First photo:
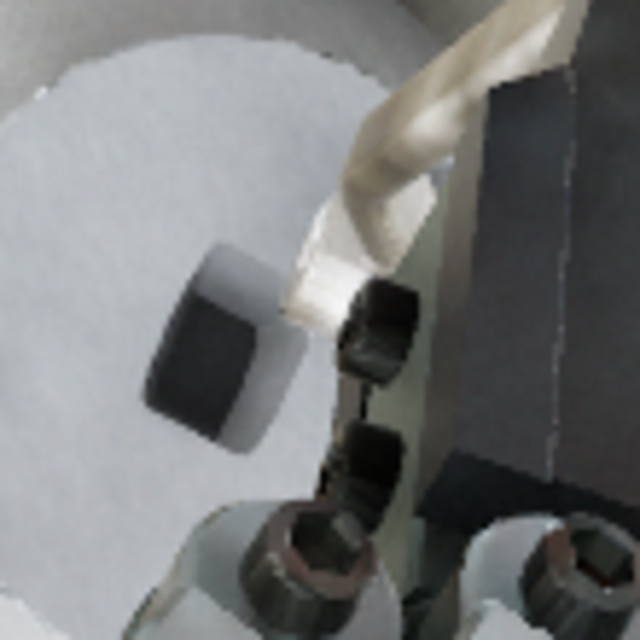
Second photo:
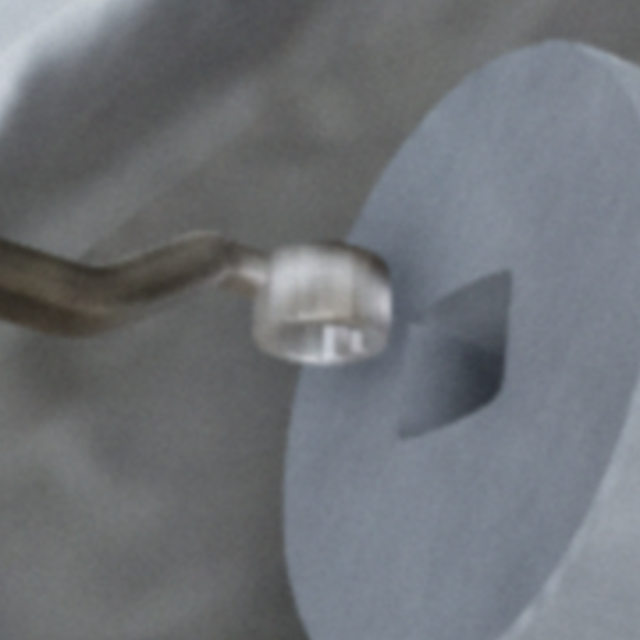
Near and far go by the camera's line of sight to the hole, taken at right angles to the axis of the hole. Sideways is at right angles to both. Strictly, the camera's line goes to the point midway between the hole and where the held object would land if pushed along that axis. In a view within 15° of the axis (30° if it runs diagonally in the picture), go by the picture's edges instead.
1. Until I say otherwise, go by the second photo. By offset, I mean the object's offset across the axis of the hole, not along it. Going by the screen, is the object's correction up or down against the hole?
The correction is down on the screen.

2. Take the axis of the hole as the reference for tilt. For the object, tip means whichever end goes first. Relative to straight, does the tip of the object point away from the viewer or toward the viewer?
toward

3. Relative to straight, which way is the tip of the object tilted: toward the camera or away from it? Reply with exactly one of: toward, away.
toward

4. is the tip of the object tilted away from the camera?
no

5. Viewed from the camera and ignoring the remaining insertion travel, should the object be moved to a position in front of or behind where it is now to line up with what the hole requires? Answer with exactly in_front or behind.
in_front

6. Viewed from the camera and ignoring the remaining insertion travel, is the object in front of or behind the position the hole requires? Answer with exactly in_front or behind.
behind

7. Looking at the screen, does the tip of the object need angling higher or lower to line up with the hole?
Lower

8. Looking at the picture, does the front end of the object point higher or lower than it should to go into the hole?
higher
